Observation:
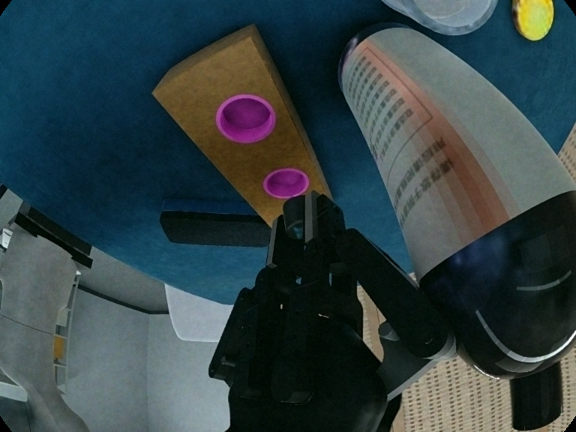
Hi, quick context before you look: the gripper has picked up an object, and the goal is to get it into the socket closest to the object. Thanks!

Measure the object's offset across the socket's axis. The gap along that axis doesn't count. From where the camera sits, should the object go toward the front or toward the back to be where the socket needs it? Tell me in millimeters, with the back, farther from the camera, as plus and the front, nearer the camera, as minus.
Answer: +3 mm
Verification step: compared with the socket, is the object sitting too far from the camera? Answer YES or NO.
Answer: NO
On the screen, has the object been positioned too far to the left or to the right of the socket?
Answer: It has been positioned too far to the right.
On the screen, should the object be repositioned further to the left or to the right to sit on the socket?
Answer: It should be repositioned further to the left.
